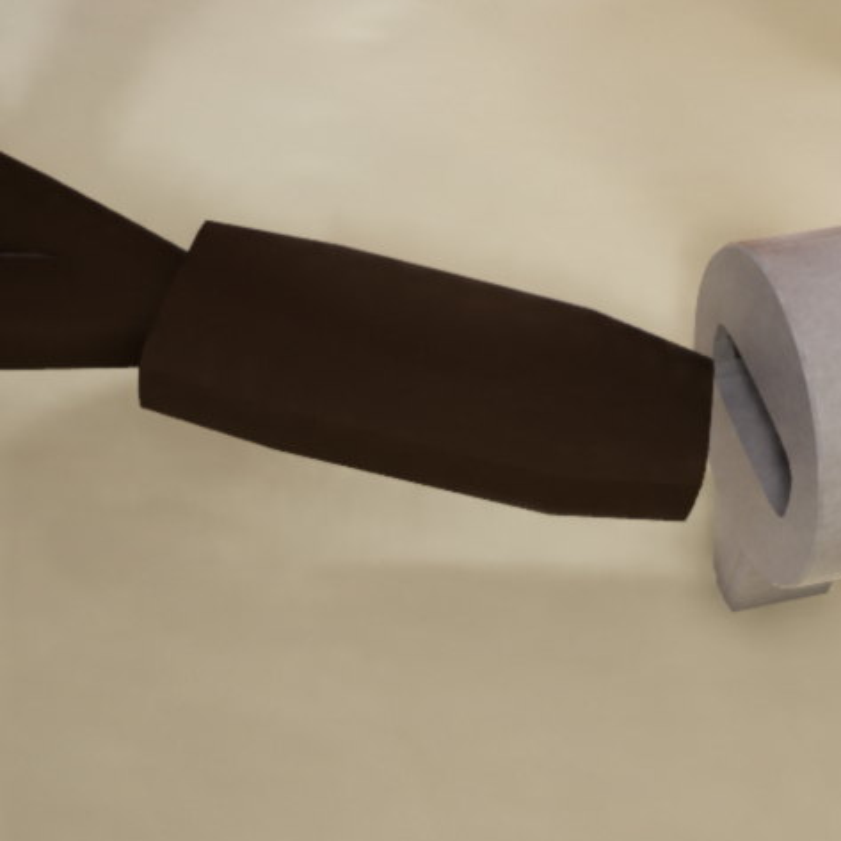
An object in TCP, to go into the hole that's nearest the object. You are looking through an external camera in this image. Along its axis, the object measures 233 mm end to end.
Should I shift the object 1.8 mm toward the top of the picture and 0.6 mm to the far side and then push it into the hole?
Not yet. Swing the object's rear end 22 deg toward the bottom of the picture and 4 deg to the near side, pivoting on its leading end. Then make that move, and push it straight in.
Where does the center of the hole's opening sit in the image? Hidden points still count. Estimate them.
[749, 417]
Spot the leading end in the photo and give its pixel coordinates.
[701, 437]
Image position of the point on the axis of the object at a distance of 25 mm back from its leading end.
[543, 402]
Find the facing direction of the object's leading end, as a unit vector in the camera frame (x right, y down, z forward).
[0.97, 0.21, 0.10]
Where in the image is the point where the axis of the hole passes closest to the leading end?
[698, 426]
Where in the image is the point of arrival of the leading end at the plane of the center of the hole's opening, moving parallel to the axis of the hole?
[752, 428]
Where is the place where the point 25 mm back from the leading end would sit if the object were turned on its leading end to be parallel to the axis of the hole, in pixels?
[543, 466]
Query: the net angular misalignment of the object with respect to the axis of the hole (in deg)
23
